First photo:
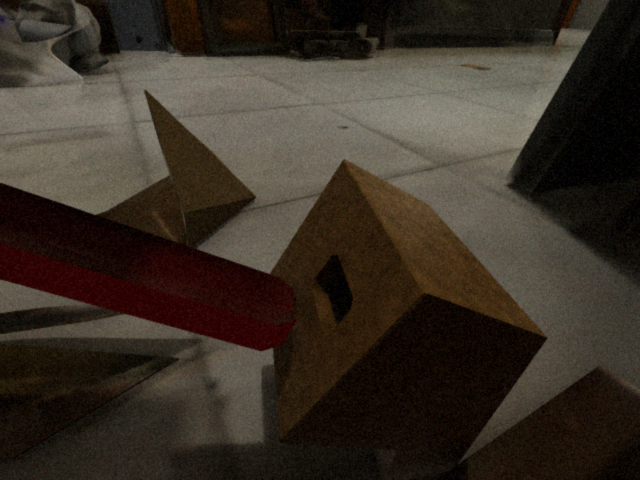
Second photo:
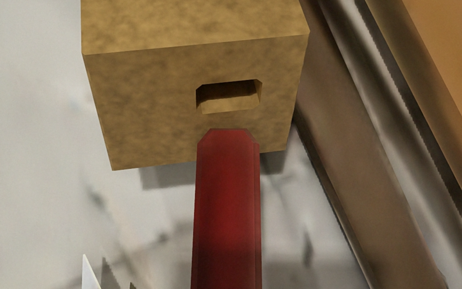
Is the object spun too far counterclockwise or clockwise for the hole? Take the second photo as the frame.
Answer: Counterclockwise

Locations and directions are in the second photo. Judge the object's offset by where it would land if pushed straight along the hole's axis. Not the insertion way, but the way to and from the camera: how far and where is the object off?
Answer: 14 mm too far from the camera

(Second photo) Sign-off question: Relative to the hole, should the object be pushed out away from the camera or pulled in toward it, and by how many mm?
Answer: In toward the camera, 14 mm

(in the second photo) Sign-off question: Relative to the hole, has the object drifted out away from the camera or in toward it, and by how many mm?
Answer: Out away from the camera, 14 mm

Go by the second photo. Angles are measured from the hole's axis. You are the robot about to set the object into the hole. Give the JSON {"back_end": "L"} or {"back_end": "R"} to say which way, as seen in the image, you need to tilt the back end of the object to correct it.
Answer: {"back_end": "R"}

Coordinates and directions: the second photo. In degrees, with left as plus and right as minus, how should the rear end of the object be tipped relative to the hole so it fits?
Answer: -11°

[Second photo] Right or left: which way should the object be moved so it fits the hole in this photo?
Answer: right

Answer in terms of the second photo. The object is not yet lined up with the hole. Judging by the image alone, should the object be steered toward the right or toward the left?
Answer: Toward the right

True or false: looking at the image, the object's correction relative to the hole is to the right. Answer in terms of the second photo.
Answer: True

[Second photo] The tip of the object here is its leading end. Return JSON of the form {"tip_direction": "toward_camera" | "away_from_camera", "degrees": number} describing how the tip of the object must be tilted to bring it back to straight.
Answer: {"tip_direction": "away_from_camera", "degrees": 4}

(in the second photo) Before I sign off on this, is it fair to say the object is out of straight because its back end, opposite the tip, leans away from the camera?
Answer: Yes

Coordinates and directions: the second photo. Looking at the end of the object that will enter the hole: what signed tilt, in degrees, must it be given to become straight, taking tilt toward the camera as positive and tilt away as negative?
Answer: -4°
